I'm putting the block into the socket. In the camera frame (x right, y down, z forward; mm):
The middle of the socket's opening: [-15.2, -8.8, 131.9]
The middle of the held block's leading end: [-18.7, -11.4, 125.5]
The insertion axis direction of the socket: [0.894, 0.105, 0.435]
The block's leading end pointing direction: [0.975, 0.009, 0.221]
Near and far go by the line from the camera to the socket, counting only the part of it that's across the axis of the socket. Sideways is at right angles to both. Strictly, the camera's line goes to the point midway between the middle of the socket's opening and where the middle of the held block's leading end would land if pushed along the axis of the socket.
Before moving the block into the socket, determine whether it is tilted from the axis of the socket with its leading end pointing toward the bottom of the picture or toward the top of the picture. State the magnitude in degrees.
Up, 7 degrees
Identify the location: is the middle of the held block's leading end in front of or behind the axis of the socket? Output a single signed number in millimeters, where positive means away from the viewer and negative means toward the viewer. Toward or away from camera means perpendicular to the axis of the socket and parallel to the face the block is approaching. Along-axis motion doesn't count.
-3.9
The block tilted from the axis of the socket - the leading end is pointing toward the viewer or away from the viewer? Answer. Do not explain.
Toward
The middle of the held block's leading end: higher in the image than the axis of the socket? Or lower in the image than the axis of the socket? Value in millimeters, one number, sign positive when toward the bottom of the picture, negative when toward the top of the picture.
-2.4
